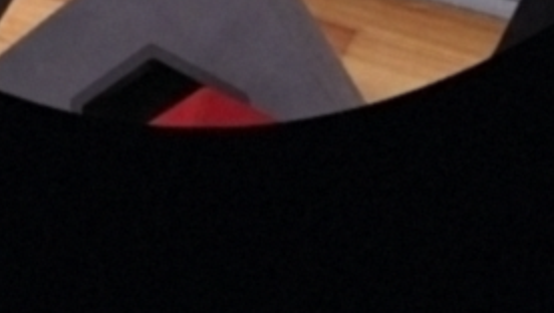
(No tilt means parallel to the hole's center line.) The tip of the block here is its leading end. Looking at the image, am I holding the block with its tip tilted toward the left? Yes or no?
Yes
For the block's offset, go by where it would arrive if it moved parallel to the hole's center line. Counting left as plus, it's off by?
-18.2 mm
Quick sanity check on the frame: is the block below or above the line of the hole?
Below
